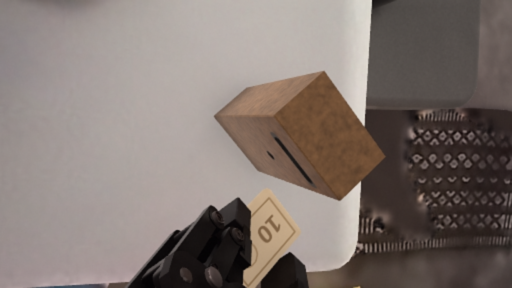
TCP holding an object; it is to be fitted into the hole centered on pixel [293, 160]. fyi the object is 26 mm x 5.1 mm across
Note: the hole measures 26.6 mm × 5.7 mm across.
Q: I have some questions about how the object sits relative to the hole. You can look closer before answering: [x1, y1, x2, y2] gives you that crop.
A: [180, 108, 360, 288]
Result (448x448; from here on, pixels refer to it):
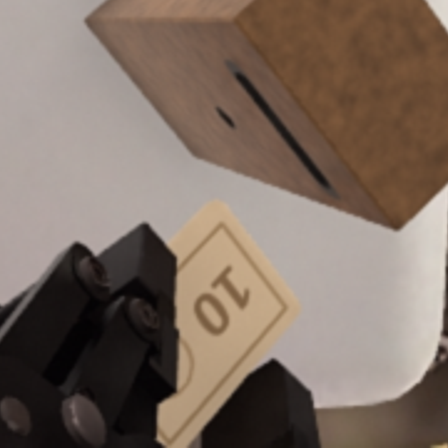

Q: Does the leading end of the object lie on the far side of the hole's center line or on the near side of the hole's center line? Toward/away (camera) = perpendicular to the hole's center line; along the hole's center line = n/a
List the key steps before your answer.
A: Leading end at (259, 252), hole at (283, 131)
Gap along the axis ≈ 16.2 mm
Pushed straight in, it lands at (325, 189)
Its miss has a component of 9.6 px to the far side
Scale that way ≈ 1.34 px/mm
Offset = 9.6 / 1.34 = 7.2 mm
Answer: far side

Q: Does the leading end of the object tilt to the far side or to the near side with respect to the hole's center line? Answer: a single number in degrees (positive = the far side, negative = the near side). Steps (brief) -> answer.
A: If it were straight, the object would be seen about 81° from end-on
It's seen about 65° from end-on
Its tail end leans 81 - 65 = 16° to the near side, so its leading end points to the far side
Answer: 16

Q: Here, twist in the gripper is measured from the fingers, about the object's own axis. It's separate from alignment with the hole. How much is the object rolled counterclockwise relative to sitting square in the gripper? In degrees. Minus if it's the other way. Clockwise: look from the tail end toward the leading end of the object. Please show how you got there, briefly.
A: Across its leading end, its midline runs from (216, 196) to (300, 307)
Square in the fingers, that would run from (217, 196) to (299, 306)
So it's rolled about 2° counterclockwise
Answer: 2
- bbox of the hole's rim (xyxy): [235, 72, 330, 188]
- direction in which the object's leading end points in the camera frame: [0.64, -0.60, 0.47]
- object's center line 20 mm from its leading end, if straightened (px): (174, 332)
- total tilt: 17°
